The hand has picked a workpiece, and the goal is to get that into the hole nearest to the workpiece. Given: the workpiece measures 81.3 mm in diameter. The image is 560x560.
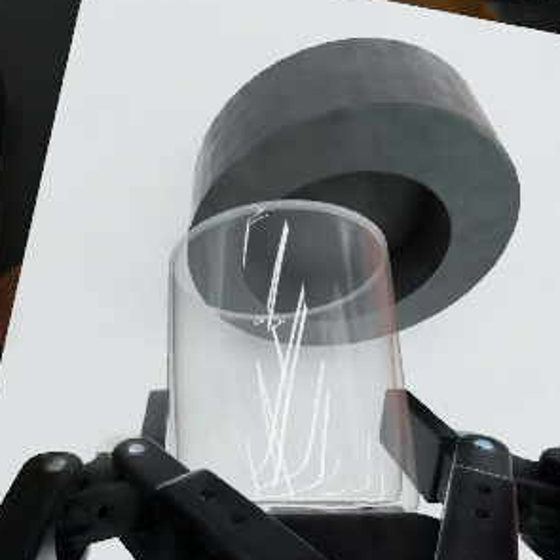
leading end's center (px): (274, 269)
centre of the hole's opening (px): (341, 259)
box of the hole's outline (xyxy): [241, 171, 450, 321]
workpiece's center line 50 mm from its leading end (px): (281, 395)
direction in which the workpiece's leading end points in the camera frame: [0.01, -0.94, 0.35]
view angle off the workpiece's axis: 59.1 degrees
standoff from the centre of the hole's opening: 17.7 mm
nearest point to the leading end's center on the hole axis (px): (346, 291)
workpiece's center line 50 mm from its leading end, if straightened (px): (282, 382)
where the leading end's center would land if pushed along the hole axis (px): (272, 238)
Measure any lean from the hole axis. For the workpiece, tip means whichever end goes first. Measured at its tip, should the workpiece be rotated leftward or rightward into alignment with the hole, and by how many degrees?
Leftward, 2.1°
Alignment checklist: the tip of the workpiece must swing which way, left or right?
left
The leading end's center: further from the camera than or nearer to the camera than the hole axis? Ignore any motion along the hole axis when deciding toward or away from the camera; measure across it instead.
nearer
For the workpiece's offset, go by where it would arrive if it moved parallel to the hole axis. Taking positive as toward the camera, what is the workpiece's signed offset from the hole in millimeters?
+19.2 mm
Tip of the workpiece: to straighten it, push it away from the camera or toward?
Away
